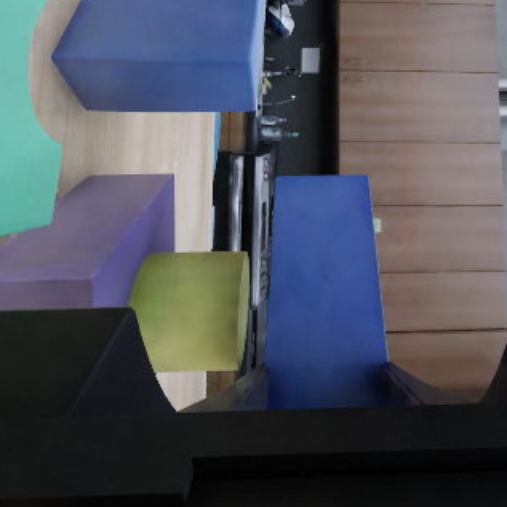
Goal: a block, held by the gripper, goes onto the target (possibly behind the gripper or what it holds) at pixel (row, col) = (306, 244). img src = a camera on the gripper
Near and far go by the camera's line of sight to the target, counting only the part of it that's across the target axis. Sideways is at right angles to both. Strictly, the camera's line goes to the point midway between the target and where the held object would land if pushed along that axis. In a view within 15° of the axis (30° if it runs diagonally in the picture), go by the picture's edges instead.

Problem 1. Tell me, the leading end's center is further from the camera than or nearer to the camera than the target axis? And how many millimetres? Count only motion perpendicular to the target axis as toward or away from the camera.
Unclear from this view: somewhere between 14.0 mm nearer and 12.0 mm further. I'd look again from closer, or from another side.
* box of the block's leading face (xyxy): [259, 173, 287, 445]
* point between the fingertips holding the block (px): (322, 373)
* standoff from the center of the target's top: 12.7 mm
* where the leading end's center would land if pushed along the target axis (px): (245, 311)
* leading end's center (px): (277, 310)
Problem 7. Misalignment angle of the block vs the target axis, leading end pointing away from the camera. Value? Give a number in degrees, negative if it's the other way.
3
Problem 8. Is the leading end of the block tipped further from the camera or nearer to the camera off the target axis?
further
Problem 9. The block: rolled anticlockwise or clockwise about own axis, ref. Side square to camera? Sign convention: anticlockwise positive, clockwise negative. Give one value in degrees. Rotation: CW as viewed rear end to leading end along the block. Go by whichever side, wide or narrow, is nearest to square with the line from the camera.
-11
